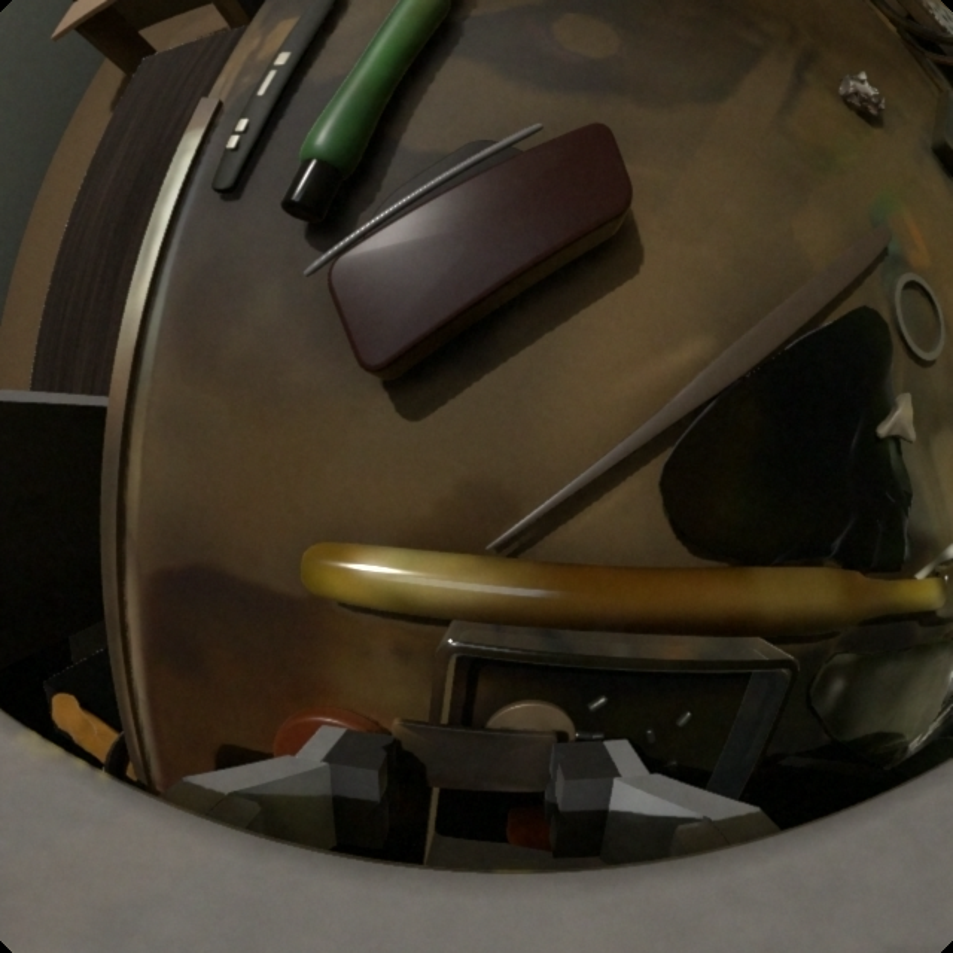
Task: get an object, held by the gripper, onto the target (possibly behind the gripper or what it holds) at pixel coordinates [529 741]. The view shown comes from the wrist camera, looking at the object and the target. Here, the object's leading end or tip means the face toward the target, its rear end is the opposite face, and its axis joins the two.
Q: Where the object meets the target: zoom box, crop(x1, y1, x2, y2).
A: crop(320, 540, 680, 900)
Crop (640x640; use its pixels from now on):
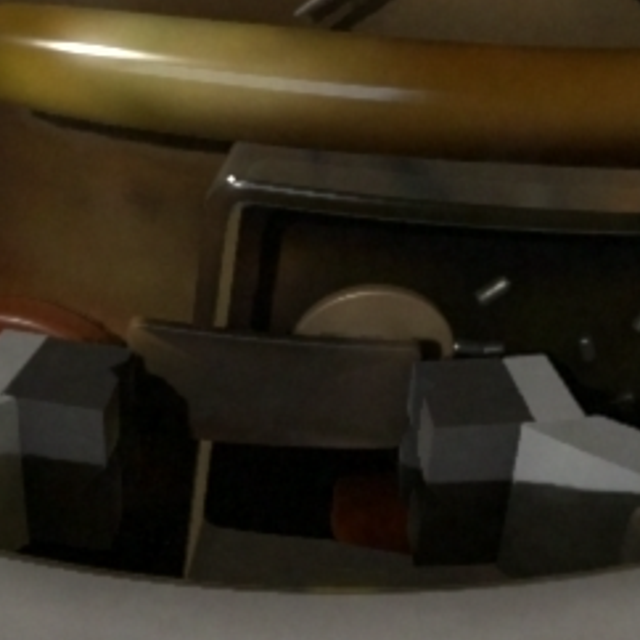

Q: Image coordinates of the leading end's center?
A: (273, 383)

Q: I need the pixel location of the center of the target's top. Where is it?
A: (372, 357)

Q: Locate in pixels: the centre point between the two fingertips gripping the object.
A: (271, 406)

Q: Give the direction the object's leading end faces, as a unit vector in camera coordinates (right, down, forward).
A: [0.03, -0.07, 1.00]

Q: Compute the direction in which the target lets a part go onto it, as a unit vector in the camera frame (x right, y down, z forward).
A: [0.06, -0.08, 1.00]

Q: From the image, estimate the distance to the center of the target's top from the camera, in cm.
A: 10.4 cm

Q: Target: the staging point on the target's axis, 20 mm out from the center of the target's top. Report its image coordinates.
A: (380, 470)

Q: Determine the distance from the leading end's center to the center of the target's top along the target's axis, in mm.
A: 9.6 mm

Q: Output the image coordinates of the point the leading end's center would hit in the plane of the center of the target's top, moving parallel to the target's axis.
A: (278, 334)

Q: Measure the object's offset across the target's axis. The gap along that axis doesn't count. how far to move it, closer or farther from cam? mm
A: farther, 3.8 mm

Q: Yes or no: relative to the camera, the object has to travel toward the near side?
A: No
